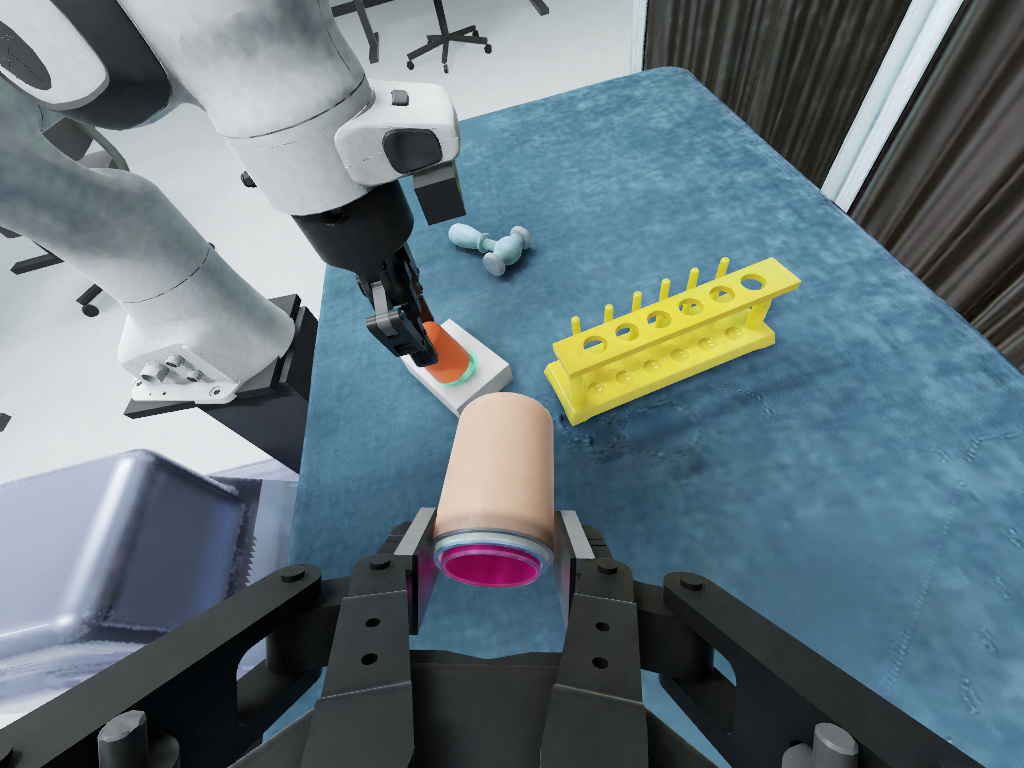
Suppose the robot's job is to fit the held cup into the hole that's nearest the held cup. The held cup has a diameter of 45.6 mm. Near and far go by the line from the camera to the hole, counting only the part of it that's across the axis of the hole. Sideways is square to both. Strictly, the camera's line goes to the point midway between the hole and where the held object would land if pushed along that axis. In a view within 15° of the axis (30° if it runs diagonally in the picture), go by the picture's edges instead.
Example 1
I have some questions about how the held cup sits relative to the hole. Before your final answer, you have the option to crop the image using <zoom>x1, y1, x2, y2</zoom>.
<zoom>390, 310, 490, 410</zoom>
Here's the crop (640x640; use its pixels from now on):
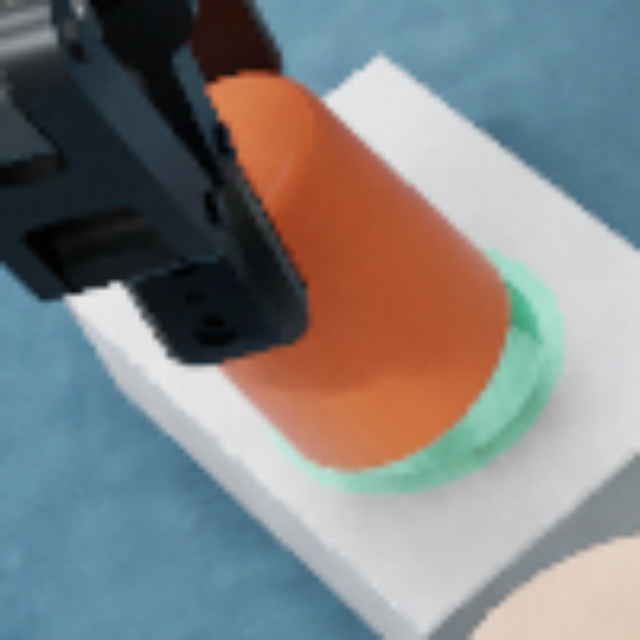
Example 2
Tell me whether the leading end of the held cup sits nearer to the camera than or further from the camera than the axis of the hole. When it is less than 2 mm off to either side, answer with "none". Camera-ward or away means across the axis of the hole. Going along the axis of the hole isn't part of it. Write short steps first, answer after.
Lower end at (391, 353), hole at (412, 365)
Gap along the axis ≈ 17.1 mm
Pushed straight in, it lands at (420, 412)
Its miss has a component of 46.0 px nearer to the camera
Scale that way ≈ 4.43 px/mm
Offset = 46.0 / 4.43 = 10.4 mm
Final answer: Nearer
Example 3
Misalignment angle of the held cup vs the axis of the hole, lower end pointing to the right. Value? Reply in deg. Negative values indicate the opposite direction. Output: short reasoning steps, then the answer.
Lower end at (391, 353)
20 mm back along its center line: (326, 289)
If it were straight, that would be at (356, 279)
The difference has a component of 31.1 px to the left
At about 6.26 px/mm, that's 31.1 / 6.26 = 5.0 mm
Its top leans asin(5.0 / 20) = 14° that way, so its lower end points to the right
Final answer: 14
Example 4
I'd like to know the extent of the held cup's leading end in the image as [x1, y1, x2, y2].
[275, 238, 511, 472]
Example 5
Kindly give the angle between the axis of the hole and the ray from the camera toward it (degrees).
41 degrees
